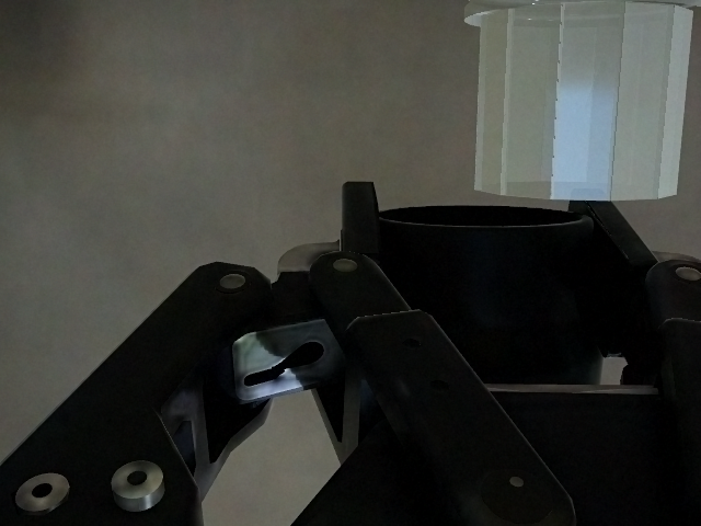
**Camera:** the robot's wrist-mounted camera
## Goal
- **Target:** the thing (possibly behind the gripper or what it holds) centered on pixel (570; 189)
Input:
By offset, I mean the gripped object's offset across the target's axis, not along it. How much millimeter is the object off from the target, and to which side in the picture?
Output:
19.1 mm to the left
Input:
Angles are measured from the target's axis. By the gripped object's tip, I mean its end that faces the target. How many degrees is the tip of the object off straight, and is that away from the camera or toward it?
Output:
2°, away from the camera
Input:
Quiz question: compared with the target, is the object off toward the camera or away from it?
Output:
Toward it
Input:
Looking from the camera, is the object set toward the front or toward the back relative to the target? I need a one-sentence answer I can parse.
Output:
It is set toward the front.
